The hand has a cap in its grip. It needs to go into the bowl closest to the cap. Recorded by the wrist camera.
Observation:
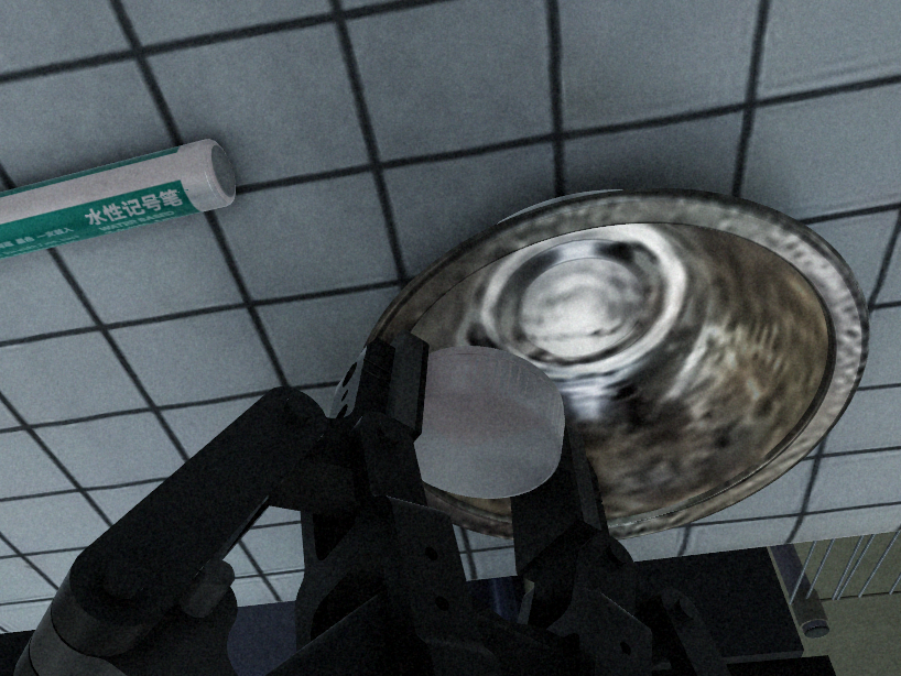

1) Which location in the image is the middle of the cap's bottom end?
(480, 404)

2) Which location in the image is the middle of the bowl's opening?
(598, 412)

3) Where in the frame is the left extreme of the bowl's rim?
(382, 446)

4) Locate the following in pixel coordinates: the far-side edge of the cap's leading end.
(493, 455)

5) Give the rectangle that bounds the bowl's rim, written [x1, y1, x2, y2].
[375, 225, 835, 535]

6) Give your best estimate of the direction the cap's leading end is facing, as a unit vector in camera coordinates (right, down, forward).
[0.18, -0.75, 0.64]

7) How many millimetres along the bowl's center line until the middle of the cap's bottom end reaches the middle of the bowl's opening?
10.0 mm

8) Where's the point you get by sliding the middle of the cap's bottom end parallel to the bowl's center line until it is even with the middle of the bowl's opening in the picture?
(478, 375)

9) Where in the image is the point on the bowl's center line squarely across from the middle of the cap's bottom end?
(604, 440)

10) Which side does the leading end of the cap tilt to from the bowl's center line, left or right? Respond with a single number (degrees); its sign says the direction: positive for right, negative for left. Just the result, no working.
+12.2

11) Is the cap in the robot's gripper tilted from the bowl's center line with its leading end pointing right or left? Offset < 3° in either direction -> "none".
Right

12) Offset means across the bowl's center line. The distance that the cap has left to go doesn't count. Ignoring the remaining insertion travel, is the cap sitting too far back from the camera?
No.
